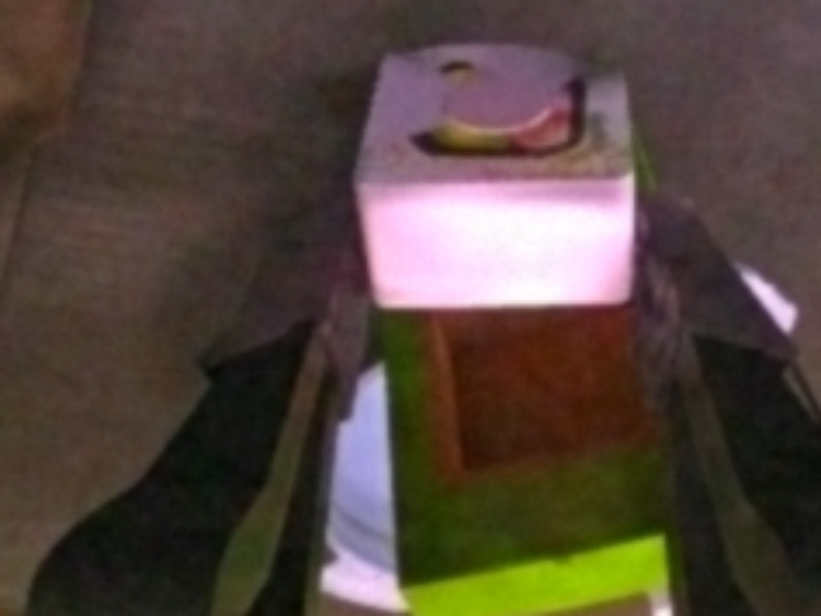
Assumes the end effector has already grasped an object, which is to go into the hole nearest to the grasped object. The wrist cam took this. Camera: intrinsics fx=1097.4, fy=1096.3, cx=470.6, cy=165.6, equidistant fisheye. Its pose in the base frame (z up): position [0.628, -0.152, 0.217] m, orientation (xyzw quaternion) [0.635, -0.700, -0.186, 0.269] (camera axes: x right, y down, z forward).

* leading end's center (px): (506, 223)
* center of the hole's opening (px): (547, 358)
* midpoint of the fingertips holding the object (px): (501, 214)
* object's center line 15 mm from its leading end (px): (500, 144)
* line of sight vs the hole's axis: 41 degrees
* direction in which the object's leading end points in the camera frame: [0.07, 0.82, 0.57]
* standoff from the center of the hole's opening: 33.1 mm
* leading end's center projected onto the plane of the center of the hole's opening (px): (543, 359)
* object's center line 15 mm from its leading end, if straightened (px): (486, 150)
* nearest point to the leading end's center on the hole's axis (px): (510, 223)
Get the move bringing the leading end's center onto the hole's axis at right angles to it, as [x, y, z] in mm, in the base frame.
[0.1, -0.6, 0.1]
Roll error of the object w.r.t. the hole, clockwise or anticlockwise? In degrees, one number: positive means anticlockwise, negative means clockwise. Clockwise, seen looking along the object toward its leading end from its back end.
-8
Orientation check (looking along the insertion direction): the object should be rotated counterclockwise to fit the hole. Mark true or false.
True
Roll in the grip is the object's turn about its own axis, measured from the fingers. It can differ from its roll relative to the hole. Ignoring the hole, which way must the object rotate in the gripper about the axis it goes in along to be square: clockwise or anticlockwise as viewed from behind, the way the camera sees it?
anticlockwise
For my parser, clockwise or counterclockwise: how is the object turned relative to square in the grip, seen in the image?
clockwise
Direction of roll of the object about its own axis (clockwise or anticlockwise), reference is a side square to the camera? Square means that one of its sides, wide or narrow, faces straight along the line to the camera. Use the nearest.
clockwise
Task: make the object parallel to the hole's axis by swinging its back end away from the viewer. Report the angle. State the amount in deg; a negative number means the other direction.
-3
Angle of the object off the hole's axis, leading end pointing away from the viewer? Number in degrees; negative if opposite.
-3
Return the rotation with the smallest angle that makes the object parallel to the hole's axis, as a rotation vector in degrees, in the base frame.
[1, -3, 9]
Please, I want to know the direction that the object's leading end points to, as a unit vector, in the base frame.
[-1.00, -0.02, 0.05]
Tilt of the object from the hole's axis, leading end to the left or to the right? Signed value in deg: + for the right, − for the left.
-9
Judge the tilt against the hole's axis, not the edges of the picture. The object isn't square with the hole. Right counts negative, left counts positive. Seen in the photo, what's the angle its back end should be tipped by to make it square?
9°
